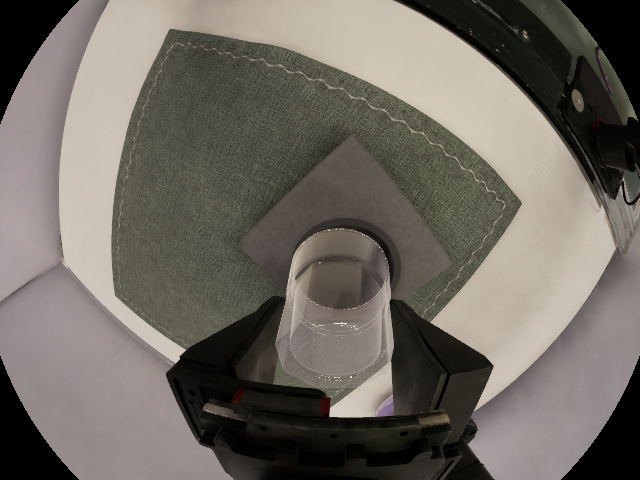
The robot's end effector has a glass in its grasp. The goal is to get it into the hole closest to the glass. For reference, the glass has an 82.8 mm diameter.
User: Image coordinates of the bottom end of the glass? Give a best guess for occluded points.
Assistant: (339, 273)
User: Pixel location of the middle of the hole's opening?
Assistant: (345, 272)
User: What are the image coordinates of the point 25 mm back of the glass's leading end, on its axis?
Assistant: (338, 291)
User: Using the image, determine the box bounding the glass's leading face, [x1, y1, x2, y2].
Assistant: [291, 228, 388, 310]
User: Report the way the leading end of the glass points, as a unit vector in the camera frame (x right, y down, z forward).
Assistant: [0.10, -0.41, 0.91]
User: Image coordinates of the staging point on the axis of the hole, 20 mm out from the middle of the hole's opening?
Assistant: (345, 284)
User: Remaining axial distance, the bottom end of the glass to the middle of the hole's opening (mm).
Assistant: 3.4 mm
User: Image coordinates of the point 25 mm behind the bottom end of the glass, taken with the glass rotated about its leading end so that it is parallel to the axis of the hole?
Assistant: (338, 289)
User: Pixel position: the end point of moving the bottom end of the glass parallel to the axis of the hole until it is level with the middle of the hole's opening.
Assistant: (339, 271)
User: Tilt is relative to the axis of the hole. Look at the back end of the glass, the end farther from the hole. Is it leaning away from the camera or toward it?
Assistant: Away
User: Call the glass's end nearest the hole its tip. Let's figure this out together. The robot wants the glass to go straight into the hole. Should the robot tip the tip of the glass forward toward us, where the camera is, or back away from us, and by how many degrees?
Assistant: Back away from us, 4 degrees.
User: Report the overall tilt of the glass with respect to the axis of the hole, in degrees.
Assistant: 4°
